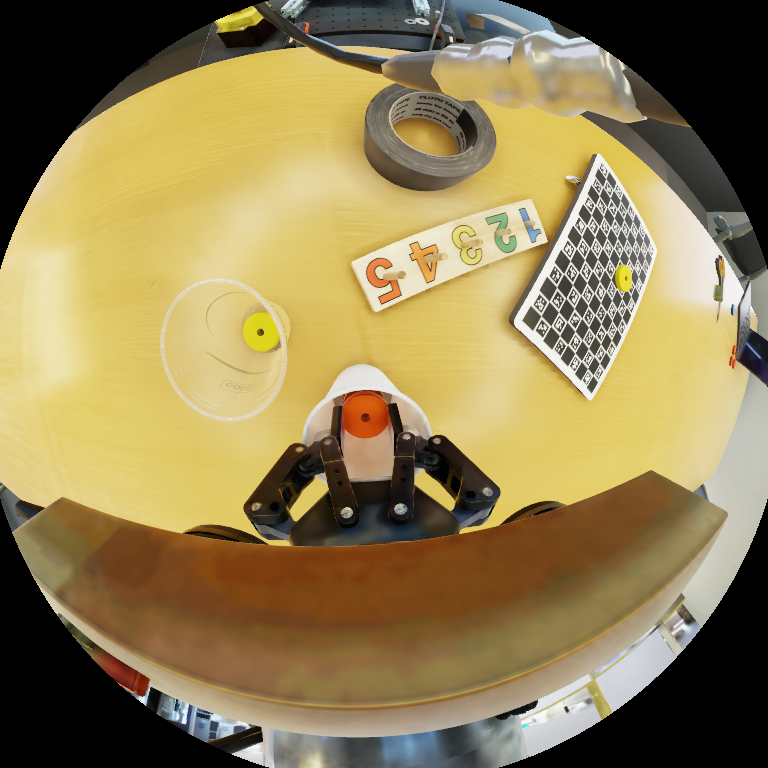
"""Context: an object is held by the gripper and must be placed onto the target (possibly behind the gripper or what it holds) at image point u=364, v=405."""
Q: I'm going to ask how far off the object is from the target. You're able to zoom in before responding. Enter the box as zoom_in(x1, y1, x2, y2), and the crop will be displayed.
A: zoom_in(310, 330, 430, 450)
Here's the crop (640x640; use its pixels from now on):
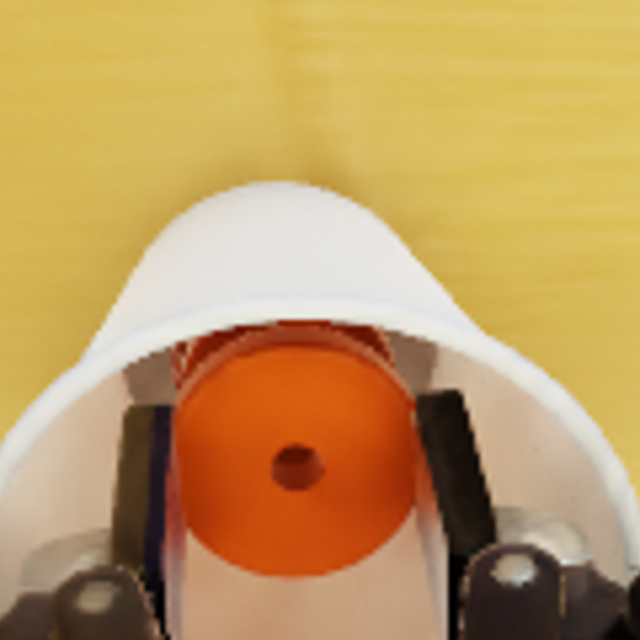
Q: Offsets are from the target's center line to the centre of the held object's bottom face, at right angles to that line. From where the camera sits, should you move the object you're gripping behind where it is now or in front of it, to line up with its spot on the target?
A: Behind
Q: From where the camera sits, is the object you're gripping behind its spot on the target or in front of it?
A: In front
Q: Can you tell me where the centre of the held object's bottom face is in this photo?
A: [292, 442]
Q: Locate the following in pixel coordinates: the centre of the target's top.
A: [290, 403]
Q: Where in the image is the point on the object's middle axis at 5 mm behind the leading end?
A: [295, 456]
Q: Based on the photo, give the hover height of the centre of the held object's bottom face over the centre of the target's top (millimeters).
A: 31.0
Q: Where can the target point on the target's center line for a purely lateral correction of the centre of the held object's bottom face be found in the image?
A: [299, 483]
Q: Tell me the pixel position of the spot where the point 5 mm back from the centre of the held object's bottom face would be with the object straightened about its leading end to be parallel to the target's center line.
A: [294, 456]
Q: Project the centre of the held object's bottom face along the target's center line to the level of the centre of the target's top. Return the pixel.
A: [284, 365]
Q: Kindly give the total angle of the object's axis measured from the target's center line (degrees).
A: 1
